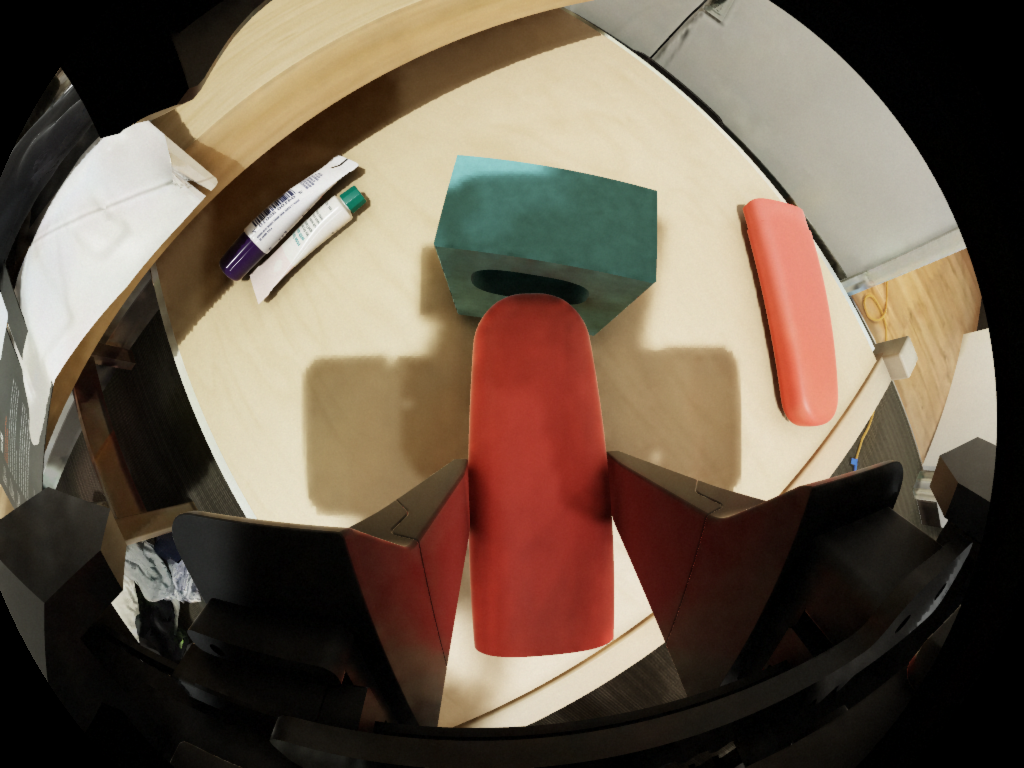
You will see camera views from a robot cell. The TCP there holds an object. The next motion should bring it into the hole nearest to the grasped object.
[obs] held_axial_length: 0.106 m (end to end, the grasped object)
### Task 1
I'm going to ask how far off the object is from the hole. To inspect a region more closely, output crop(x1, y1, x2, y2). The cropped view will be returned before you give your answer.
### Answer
crop(220, 20, 850, 650)
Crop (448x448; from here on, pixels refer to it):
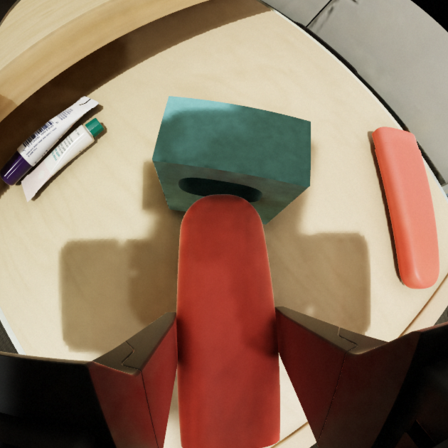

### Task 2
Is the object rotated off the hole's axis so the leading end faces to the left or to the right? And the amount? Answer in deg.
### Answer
Left, 11 deg

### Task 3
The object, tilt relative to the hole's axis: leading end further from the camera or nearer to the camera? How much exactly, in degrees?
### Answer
Further, 4 deg

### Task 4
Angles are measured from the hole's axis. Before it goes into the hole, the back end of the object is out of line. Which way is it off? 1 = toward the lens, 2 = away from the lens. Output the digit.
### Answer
1

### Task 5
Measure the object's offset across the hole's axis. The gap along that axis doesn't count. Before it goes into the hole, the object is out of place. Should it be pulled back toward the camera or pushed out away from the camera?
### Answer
Pulled back

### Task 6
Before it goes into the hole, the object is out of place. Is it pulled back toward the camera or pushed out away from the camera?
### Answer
Pushed out
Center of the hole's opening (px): [220, 190]
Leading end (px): [219, 198]
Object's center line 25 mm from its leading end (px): [223, 254]
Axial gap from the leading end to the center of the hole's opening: 3 mm
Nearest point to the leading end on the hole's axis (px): [219, 196]
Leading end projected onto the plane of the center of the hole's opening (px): [220, 192]
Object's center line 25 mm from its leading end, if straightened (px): [211, 254]
